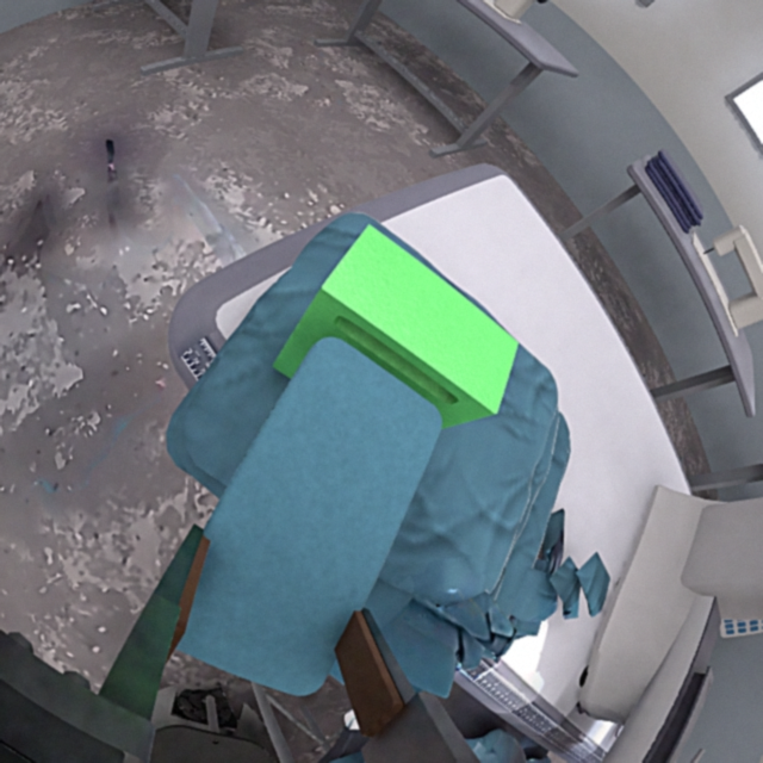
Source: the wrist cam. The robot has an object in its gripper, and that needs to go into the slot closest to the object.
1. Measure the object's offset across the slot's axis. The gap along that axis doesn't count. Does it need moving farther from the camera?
Yes.
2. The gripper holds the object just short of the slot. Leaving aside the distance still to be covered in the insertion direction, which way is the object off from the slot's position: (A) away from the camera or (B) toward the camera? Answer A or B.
B
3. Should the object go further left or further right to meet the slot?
right
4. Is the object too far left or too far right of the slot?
left
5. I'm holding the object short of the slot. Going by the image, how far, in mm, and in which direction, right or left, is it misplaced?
1.9 mm, left
